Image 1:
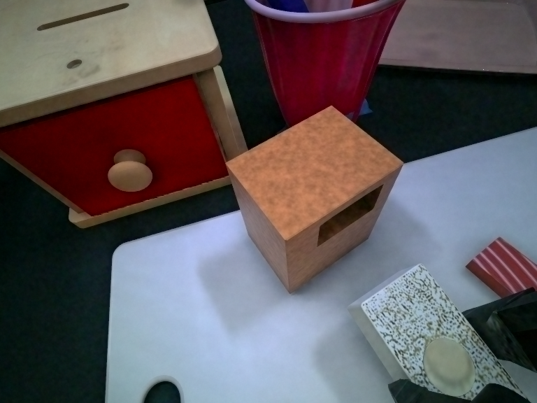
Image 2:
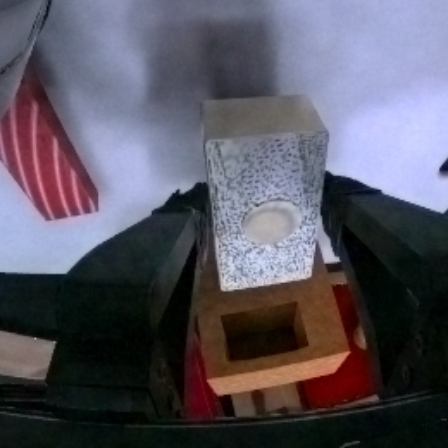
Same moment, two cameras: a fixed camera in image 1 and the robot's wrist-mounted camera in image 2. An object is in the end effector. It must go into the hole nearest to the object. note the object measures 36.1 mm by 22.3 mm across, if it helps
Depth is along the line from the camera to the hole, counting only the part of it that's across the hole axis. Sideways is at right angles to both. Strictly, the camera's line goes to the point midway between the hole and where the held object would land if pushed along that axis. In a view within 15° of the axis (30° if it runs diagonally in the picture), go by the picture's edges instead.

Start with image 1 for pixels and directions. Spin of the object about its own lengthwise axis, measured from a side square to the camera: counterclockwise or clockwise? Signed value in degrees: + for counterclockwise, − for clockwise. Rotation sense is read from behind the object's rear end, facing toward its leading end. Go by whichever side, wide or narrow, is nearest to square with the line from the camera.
-23
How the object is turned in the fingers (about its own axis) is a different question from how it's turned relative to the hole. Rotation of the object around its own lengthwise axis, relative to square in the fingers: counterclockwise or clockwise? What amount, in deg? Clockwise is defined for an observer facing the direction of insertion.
Counterclockwise, 6 degrees
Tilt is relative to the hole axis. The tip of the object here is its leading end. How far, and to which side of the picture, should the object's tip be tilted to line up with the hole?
7° to the left
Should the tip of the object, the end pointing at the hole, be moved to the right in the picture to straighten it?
No
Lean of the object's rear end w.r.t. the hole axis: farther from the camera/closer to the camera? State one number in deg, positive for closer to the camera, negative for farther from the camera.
-9
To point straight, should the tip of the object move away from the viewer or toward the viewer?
away
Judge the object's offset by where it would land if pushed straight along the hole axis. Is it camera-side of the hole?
No.
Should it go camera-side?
Yes.
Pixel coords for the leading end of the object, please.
[382, 285]
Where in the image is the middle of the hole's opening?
[349, 216]
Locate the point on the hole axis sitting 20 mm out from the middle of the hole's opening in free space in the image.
[380, 248]
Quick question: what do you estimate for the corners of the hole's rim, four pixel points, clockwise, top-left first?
[319, 225], [384, 182], [373, 209], [316, 247]
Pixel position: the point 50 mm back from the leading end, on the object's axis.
[457, 391]
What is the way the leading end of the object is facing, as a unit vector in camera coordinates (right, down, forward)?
[-0.51, -0.80, 0.32]
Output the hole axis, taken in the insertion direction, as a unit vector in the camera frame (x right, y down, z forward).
[-0.55, -0.68, 0.49]
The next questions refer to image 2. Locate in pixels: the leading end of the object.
[261, 264]
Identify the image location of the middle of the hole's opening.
[263, 331]
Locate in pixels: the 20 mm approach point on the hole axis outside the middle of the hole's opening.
[263, 318]
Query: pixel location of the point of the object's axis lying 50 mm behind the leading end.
[261, 171]
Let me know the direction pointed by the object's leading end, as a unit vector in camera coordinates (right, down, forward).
[0.03, 0.79, 0.62]
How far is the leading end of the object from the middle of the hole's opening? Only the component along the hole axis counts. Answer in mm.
31 mm
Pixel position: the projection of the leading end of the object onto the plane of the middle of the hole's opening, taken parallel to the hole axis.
[262, 292]
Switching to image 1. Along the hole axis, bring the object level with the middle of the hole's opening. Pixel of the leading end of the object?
[339, 237]
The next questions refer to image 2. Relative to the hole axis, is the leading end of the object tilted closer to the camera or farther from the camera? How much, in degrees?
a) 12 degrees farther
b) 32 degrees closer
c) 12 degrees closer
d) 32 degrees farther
c
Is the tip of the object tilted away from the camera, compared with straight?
No
